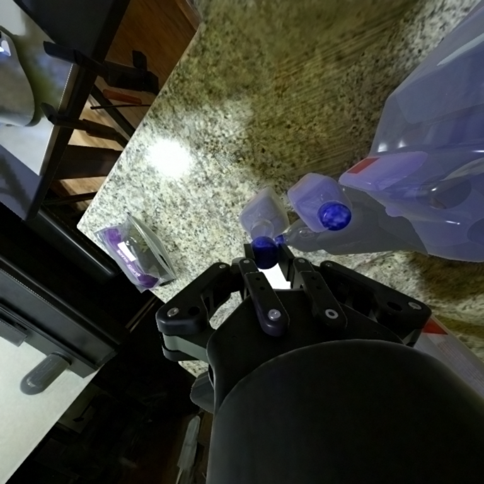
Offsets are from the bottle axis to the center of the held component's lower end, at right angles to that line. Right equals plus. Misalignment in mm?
3.6 mm
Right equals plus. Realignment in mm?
-3.6 mm
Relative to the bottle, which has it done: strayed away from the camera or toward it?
away
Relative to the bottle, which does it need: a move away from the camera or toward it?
toward
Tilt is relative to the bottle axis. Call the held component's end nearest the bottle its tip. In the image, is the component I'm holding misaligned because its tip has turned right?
No
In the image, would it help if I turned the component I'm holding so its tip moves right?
Yes
